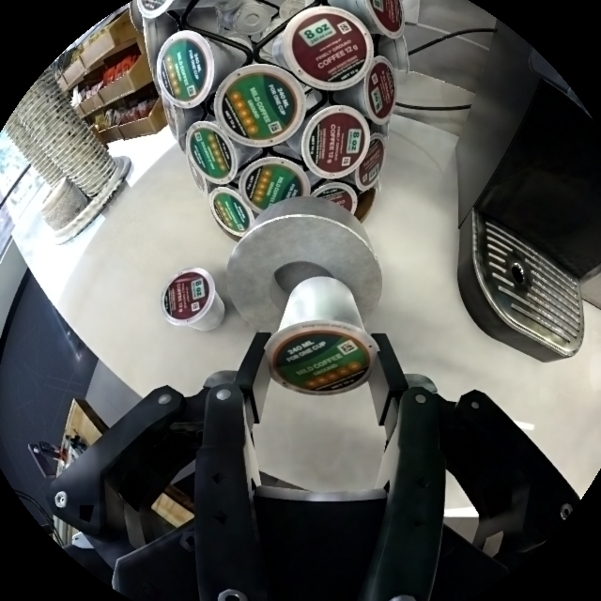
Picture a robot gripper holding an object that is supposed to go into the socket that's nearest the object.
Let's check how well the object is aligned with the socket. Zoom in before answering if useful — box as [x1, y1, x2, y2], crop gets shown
[220, 240, 390, 410]
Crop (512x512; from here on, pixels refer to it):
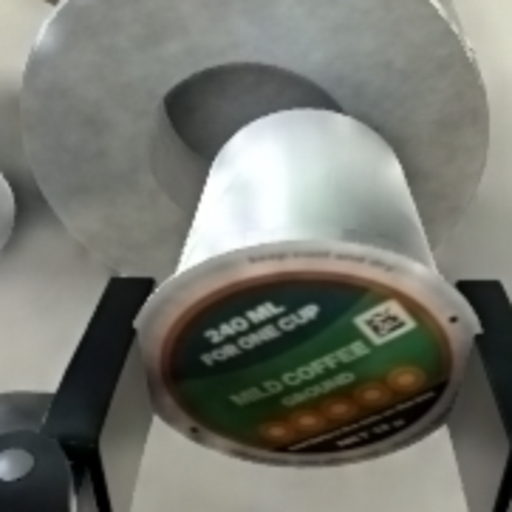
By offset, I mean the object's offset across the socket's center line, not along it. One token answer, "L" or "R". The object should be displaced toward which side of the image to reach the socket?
L
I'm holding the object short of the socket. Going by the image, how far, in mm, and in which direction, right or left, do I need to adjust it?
11 mm, left
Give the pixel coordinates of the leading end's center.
(306, 187)
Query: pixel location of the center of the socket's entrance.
(250, 155)
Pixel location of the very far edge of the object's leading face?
(299, 257)
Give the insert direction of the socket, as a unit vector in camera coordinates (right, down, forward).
[0.08, -0.62, 0.78]
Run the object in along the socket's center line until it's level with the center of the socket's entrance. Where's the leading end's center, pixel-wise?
(306, 160)
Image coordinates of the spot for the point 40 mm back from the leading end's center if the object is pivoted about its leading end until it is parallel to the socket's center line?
(301, 360)
